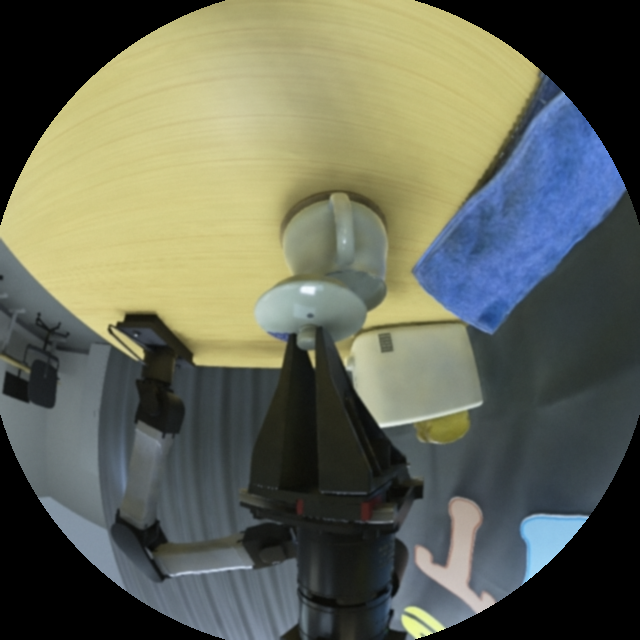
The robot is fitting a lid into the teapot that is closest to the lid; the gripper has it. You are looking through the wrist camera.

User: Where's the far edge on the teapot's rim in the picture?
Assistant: [343, 318]

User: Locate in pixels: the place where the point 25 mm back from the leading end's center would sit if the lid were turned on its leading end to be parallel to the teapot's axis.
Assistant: [313, 342]

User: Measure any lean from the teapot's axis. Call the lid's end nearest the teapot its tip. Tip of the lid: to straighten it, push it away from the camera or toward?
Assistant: Toward

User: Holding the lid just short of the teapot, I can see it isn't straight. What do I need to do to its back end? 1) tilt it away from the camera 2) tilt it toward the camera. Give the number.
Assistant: 1

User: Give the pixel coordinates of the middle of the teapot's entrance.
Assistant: [343, 298]

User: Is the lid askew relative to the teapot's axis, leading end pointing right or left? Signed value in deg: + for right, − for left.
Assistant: 3

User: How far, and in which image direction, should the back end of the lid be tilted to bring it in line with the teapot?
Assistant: 3° to the right

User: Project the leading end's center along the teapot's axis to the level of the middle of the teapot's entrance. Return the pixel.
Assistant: [309, 284]

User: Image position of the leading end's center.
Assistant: [310, 303]

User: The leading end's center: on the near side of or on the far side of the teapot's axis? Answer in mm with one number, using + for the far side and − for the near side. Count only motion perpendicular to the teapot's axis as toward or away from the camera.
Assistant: -20.8

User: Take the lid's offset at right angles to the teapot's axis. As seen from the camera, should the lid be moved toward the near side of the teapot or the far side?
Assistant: far

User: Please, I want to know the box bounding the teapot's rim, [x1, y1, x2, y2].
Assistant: [301, 272, 384, 318]

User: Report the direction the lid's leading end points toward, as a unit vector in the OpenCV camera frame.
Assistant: [0.00, -0.84, 0.54]
